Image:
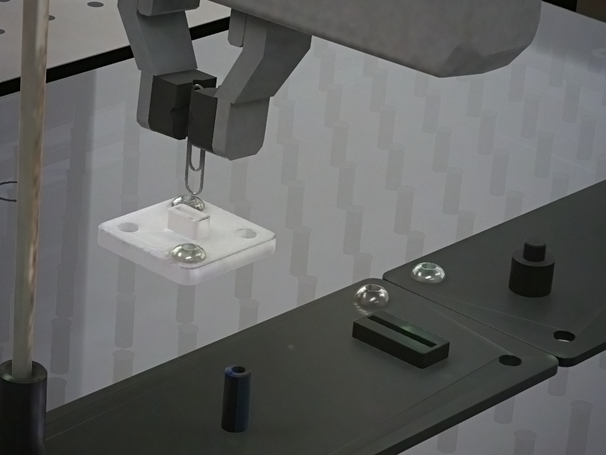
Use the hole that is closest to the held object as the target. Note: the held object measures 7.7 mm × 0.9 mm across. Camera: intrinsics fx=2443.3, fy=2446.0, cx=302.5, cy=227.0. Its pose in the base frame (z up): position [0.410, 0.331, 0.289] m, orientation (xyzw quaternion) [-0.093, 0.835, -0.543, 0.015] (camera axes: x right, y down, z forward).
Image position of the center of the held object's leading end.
[193, 195]
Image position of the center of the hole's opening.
[189, 212]
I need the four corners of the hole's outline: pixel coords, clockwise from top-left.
[174, 208], [180, 206], [203, 216], [198, 218]
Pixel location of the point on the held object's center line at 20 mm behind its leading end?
[197, 132]
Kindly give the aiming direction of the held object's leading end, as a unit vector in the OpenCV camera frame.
[-0.08, 0.92, 0.38]
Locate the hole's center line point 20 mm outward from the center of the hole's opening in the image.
[192, 150]
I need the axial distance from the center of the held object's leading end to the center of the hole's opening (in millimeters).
5.6
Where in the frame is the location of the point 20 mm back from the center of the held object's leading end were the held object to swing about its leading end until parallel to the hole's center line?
[197, 132]
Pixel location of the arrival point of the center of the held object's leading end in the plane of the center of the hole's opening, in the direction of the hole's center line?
[192, 212]
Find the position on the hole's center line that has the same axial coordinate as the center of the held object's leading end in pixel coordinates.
[190, 195]
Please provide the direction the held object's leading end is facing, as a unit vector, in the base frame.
[0.00, 0.03, -1.00]
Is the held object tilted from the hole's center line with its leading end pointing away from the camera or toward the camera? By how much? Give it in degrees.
2° toward
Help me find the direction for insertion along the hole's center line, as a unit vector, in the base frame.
[0.00, 0.00, -1.00]
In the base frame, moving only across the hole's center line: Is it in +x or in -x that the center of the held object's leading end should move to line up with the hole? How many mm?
0.8 mm +x
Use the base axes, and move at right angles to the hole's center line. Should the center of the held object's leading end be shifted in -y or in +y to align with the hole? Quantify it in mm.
0.4 mm +y
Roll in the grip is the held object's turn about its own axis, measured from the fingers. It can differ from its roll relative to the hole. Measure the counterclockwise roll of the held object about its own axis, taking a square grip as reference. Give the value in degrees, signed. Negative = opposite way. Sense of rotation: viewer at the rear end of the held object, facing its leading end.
-6
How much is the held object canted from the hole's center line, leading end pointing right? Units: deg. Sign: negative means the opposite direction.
0
